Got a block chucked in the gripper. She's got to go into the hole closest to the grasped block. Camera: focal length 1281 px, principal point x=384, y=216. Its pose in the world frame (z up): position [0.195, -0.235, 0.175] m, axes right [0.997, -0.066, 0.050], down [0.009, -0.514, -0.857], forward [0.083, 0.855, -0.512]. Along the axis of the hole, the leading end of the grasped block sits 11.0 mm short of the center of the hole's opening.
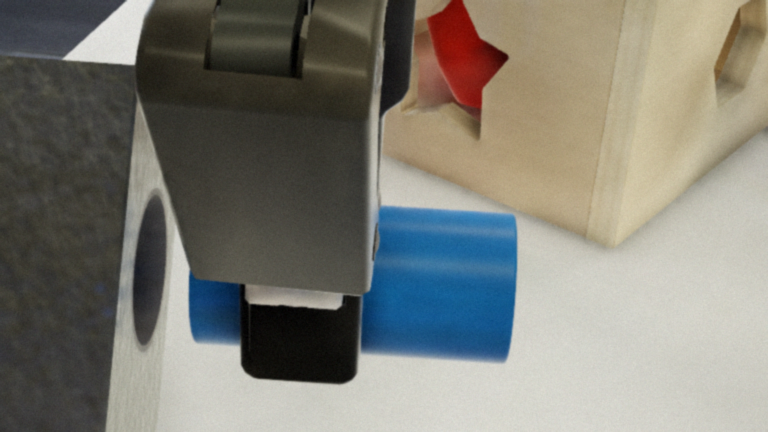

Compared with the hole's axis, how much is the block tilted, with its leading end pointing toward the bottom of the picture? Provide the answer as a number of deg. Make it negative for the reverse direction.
1
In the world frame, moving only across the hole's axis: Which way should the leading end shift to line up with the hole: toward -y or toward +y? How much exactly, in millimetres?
+y, 3.5 mm
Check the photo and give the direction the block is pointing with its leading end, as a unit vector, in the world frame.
[-0.99, 0.12, -0.01]
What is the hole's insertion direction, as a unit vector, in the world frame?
[-0.99, 0.13, 0.00]
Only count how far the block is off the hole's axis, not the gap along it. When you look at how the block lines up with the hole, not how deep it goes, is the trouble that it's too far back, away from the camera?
No
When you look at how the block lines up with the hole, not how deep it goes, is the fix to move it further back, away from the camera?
Yes
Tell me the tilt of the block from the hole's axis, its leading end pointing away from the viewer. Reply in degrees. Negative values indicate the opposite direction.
0
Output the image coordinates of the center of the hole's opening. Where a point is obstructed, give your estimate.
x=150, y=270
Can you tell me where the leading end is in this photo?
x=201, y=268
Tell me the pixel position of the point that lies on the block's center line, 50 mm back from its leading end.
x=458, y=285
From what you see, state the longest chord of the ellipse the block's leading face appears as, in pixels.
150 px
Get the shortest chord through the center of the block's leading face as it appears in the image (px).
24 px
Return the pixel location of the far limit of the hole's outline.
x=165, y=270
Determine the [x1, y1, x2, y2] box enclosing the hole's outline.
[132, 194, 166, 345]
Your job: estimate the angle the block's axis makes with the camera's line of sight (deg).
81°
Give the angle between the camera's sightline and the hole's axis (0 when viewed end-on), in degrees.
78°
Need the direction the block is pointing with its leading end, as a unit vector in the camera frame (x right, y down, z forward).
[-1.00, -0.06, 0.02]
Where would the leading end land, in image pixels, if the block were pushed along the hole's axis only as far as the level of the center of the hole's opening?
x=145, y=264
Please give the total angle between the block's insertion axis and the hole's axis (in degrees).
1°
